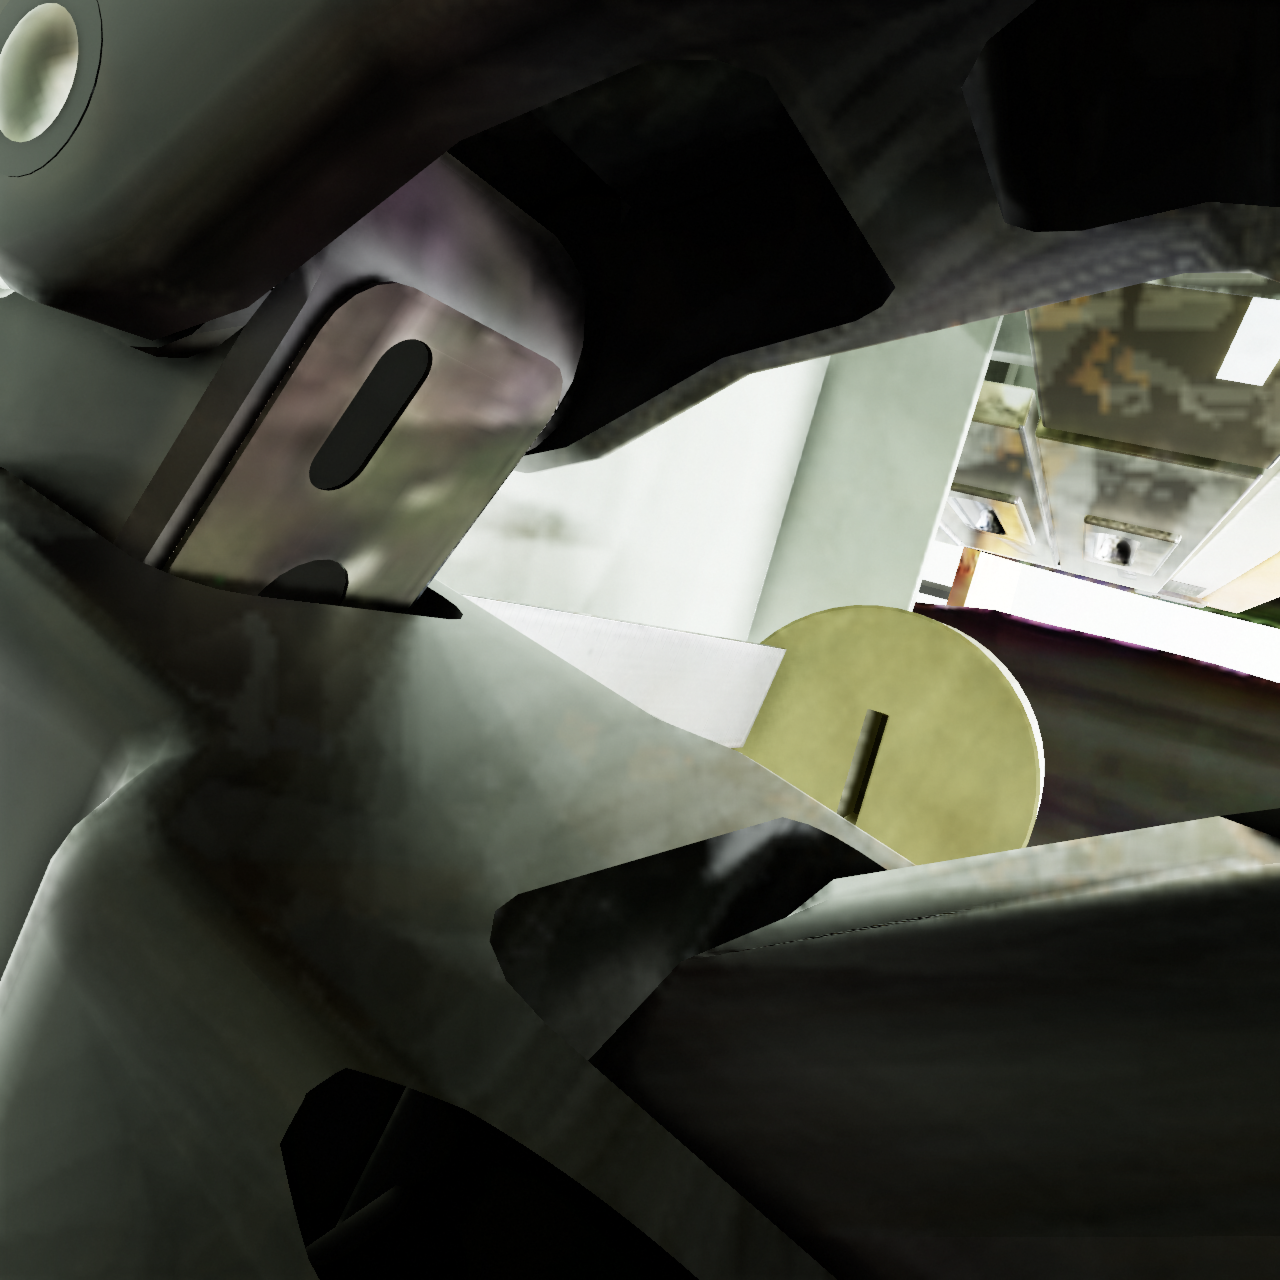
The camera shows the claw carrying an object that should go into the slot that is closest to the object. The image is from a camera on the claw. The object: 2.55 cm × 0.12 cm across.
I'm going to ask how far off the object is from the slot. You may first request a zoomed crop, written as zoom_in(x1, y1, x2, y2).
zoom_in(580, 520, 970, 910)
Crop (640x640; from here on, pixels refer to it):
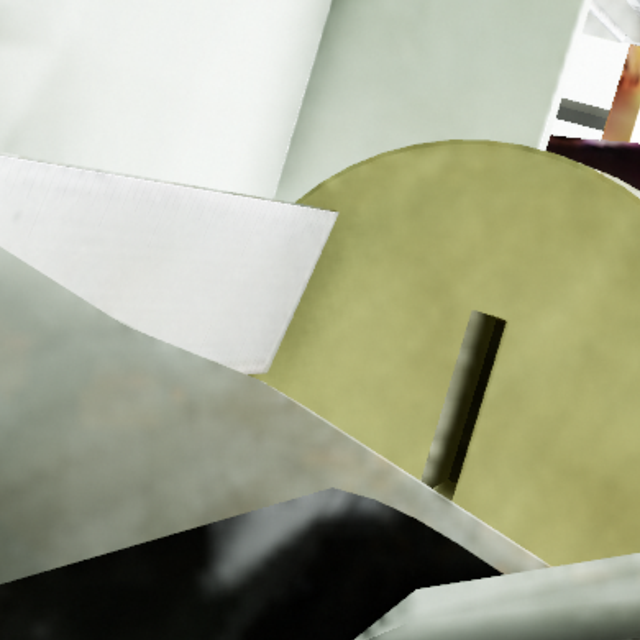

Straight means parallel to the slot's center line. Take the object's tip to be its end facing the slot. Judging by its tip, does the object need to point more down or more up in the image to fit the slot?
up

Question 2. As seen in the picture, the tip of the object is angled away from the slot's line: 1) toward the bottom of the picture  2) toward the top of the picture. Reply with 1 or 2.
1

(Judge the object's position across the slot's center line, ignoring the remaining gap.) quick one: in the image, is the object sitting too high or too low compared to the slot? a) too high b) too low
a

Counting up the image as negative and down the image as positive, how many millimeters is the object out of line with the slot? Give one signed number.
-17.5 mm

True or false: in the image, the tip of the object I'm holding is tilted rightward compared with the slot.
True

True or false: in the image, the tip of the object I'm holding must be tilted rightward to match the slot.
False

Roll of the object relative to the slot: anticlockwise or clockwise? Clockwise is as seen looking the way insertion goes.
Clockwise

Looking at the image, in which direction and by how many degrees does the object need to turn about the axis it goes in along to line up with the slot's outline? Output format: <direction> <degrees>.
counterclockwise 8

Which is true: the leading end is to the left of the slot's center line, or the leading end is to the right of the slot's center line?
Left
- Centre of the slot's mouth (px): [460, 411]
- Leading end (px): [299, 291]
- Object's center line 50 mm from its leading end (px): [131, 283]
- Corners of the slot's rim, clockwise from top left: [472, 309], [506, 320], [448, 513], [414, 501]
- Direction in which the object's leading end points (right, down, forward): [0.50, 0.07, 0.86]

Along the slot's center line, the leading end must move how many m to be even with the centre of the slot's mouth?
Unclear when looking along the axis: about 0.0000 to 0.0210 m. A side view would settle it.
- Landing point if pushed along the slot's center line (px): [327, 289]
